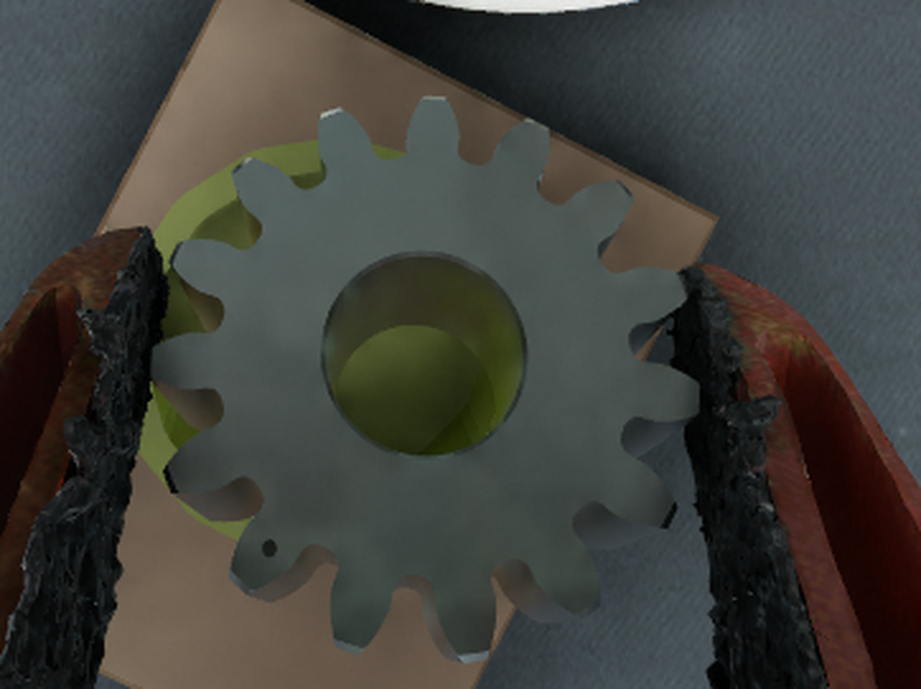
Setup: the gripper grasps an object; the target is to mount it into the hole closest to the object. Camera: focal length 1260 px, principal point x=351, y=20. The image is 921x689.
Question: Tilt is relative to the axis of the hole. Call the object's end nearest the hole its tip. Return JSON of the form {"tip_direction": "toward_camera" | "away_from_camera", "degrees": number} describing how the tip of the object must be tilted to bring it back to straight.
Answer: {"tip_direction": "toward_camera", "degrees": 28}
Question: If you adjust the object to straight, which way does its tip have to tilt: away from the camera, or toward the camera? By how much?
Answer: Toward the camera, 28 degrees
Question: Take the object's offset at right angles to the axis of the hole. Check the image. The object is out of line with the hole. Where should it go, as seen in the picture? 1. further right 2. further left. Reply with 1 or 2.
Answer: 2
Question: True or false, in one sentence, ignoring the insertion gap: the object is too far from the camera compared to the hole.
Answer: False, it is not too far from the camera.
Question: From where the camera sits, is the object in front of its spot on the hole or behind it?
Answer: in front
